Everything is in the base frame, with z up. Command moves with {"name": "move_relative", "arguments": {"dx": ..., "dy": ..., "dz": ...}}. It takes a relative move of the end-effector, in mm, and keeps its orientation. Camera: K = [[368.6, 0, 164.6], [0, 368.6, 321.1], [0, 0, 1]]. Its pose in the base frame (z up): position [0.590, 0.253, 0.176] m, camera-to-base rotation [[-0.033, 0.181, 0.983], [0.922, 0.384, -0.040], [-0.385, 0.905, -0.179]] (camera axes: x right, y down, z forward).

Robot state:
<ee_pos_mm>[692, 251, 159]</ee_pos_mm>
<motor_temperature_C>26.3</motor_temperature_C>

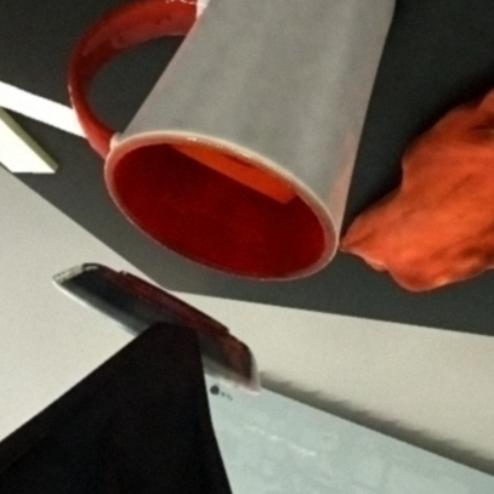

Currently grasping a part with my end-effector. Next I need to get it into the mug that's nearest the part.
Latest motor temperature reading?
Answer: 26.3 C
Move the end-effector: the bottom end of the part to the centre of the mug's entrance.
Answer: {"name": "move_relative", "arguments": {"dx": -4, "dy": 2, "dz": -32}}
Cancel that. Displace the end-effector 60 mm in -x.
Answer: {"name": "move_relative", "arguments": {"dx": -60, "dy": 0, "dz": 0}}
